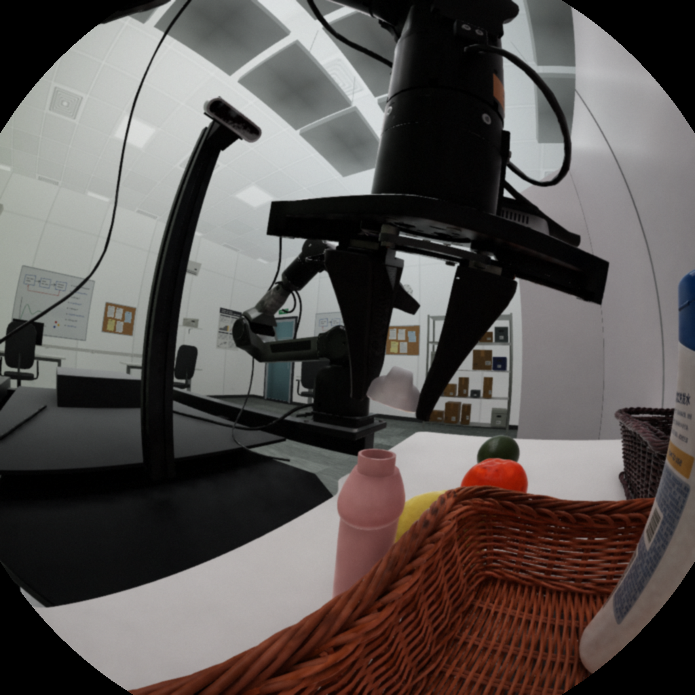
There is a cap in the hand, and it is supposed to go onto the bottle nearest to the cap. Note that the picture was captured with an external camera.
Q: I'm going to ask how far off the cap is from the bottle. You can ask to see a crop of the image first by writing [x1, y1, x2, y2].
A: [310, 350, 460, 500]
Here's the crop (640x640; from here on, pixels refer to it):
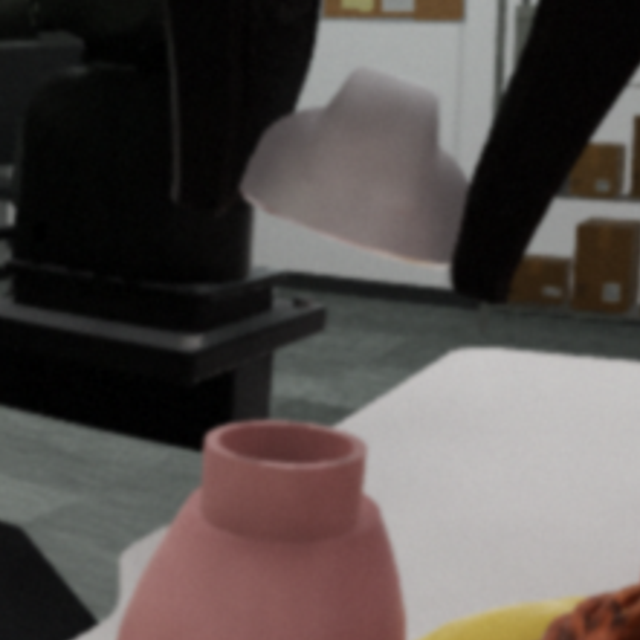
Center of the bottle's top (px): (285, 442)
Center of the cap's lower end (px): (346, 229)
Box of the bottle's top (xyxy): [205, 420, 366, 467]
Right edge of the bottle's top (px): (367, 447)
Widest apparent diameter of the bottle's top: 162 px
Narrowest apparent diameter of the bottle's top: 46 px
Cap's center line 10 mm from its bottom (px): (374, 151)
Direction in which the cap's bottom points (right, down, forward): [-0.32, 0.95, -0.02]
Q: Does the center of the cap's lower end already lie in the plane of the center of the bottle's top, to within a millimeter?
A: No
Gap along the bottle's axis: 24.9 mm
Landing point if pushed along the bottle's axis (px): (332, 428)
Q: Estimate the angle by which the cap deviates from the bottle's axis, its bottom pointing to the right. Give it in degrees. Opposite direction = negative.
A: -16
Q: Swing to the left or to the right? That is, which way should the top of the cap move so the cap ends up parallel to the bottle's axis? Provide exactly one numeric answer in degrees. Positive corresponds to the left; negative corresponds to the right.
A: 16
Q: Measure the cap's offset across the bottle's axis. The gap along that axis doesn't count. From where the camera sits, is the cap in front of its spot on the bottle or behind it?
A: behind
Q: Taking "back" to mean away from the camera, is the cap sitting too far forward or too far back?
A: too far back
